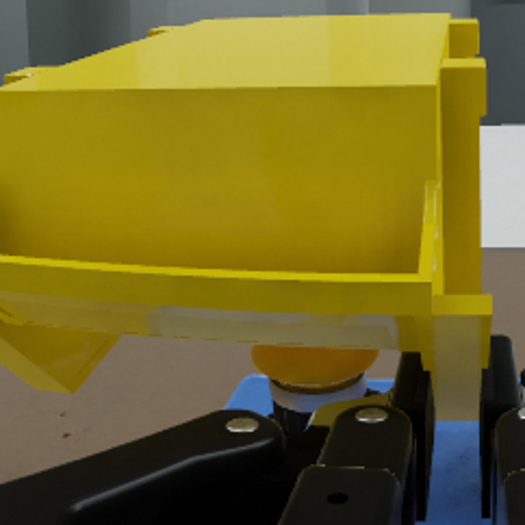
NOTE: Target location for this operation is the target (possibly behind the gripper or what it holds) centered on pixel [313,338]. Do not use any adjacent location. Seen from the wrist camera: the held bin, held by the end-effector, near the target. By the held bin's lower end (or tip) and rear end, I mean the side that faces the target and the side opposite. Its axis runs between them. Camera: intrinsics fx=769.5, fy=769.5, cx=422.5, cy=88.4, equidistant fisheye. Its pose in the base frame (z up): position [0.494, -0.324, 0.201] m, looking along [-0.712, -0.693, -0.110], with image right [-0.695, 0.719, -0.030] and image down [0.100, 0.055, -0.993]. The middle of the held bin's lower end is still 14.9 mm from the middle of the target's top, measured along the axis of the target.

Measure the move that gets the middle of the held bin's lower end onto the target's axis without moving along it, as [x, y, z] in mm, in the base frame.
[2.0, 7.3, 0.0]

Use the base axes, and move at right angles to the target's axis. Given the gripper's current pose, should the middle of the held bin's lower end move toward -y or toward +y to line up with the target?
+y

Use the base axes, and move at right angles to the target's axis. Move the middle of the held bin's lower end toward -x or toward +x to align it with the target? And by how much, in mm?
2 mm +x

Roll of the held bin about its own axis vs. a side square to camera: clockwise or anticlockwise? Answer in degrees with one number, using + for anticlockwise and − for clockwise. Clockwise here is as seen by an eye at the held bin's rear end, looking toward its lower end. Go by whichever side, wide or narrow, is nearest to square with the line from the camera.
-14

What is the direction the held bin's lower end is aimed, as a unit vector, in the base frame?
[-0.05, -0.06, -1.00]

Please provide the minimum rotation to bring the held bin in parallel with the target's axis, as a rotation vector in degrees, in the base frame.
[3, -3, 0]

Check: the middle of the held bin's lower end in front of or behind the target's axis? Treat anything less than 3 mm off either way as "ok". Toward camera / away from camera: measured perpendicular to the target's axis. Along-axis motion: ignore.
Behind

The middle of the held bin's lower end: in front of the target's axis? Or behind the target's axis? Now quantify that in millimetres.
7 mm behind

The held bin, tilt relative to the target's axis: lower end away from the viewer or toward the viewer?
Away

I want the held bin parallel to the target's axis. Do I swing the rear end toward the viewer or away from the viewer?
Away
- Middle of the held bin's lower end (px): (300, 286)
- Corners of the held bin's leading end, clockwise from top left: (205, 206), (476, 209), (484, 424), (33, 391)
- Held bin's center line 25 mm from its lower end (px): (294, 210)
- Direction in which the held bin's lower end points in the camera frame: [0.02, 0.98, 0.19]
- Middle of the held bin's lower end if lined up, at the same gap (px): (310, 293)
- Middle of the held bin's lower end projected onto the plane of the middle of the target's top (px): (304, 329)
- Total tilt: 4 degrees
